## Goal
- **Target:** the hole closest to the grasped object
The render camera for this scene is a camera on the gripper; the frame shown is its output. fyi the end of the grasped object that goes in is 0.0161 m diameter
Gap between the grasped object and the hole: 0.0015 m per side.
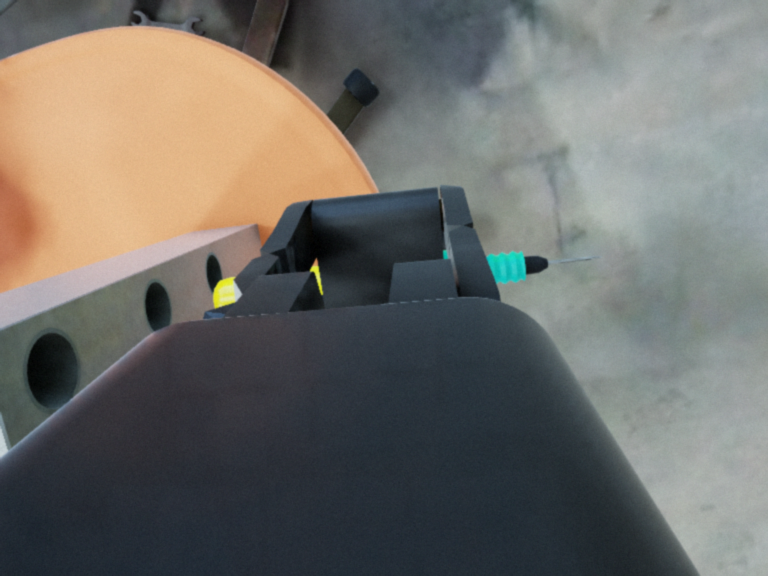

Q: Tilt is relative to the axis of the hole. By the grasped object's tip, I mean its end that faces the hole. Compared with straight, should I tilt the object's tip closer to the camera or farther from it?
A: Closer to the camera.
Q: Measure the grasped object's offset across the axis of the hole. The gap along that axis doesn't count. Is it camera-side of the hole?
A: Yes.
